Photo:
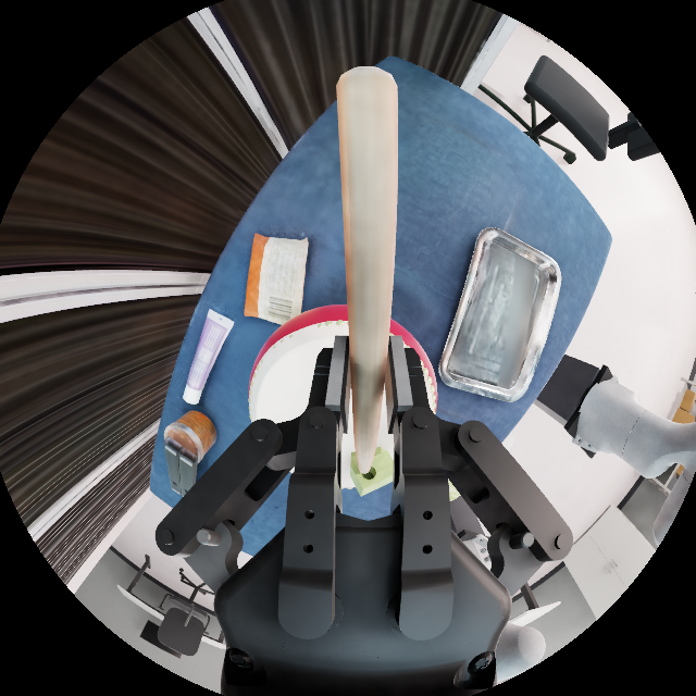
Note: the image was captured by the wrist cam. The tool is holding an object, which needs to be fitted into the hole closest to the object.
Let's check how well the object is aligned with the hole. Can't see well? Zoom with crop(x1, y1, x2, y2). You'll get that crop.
crop(330, 410, 440, 520)
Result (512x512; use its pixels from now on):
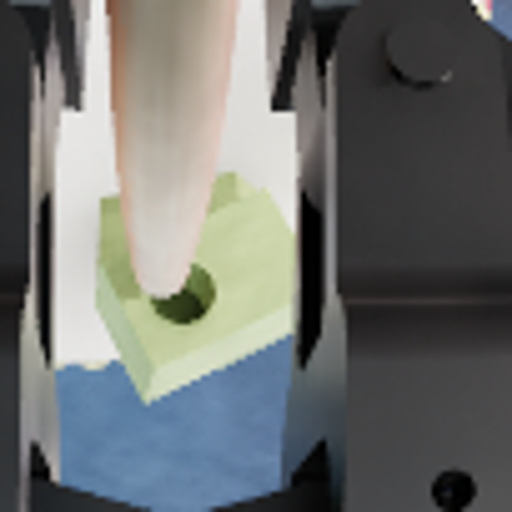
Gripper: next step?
Tilt the object's back end 4° to the right, pivoting on its leading end. Shift the object 4.6 mm to the right and 1.2 mm toward the viewer. Then guide it straight in.
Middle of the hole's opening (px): (182, 292)
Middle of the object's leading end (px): (160, 275)
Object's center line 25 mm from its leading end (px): (163, 225)
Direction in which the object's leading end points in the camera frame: [0.04, 0.73, 0.68]
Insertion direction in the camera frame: [-0.01, 0.70, 0.72]
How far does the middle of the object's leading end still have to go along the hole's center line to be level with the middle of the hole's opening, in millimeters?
Can't tell exactly from this far: about 0 to 16 mm. A closer look would settle it.
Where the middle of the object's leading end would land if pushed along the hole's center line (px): (159, 280)
